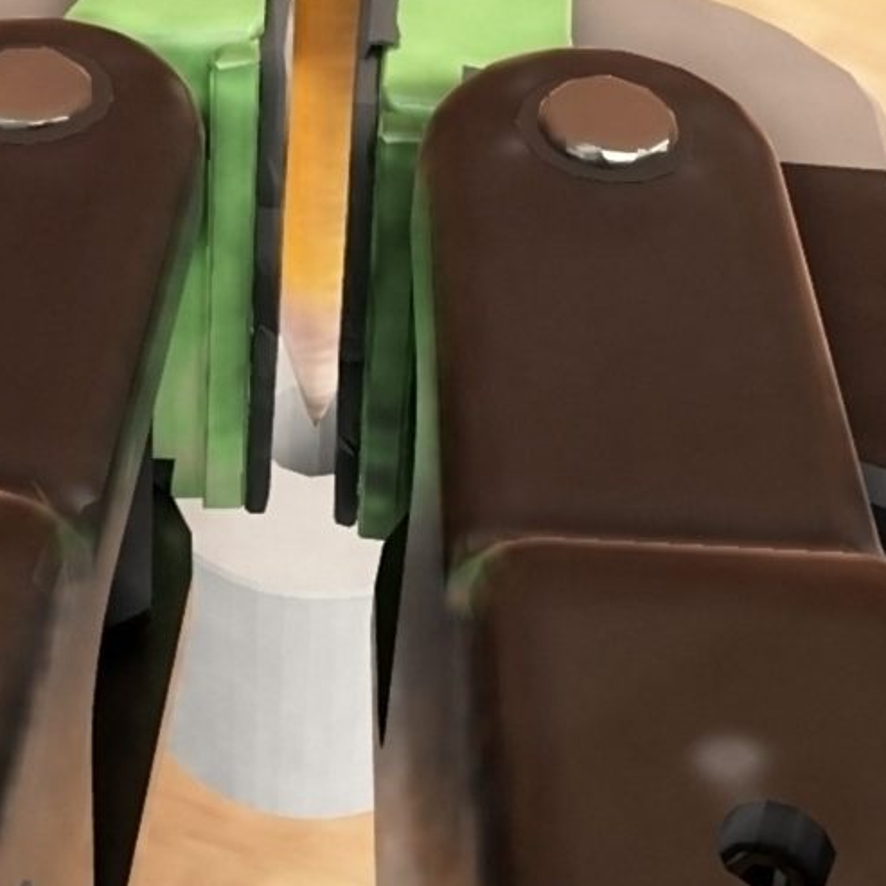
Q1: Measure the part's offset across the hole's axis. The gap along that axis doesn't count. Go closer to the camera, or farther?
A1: Farther.
